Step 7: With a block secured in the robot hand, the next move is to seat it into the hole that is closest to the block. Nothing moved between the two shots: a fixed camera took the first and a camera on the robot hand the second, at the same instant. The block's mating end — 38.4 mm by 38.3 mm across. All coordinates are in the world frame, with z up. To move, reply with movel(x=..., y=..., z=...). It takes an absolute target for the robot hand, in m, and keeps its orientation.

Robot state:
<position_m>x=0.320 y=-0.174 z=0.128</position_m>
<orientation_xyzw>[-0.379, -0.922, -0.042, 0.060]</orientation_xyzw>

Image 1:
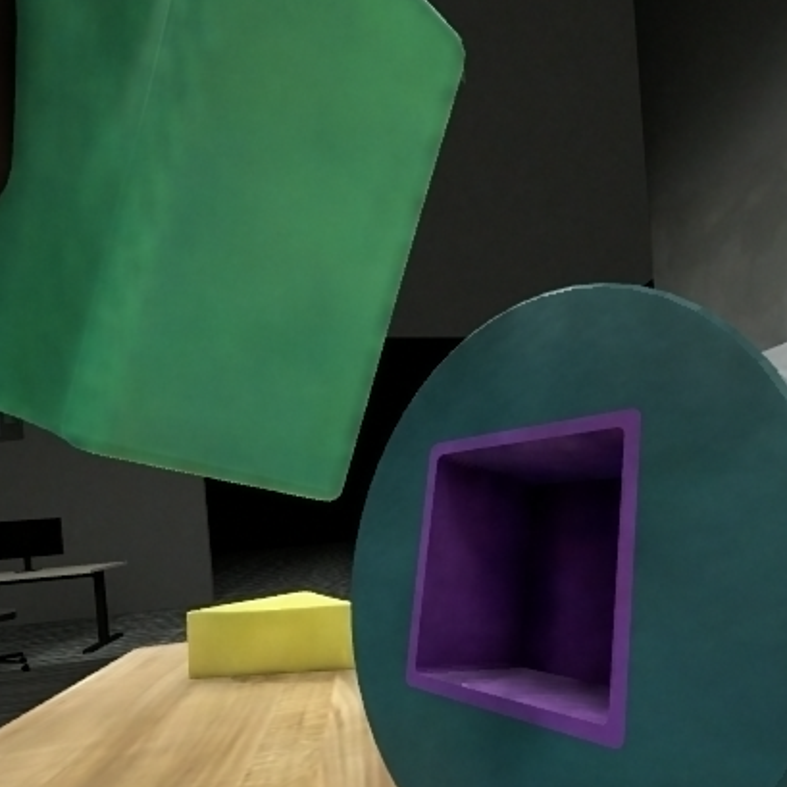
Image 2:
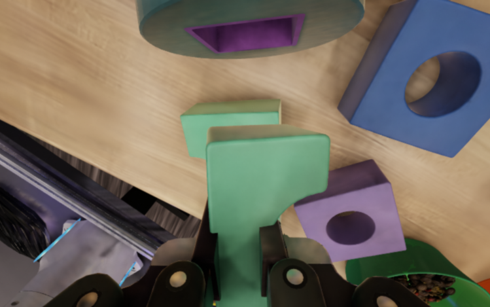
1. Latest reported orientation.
[-0.379, -0.922, -0.042, 0.060]
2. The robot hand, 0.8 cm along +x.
movel(x=0.328, y=-0.174, z=0.128)
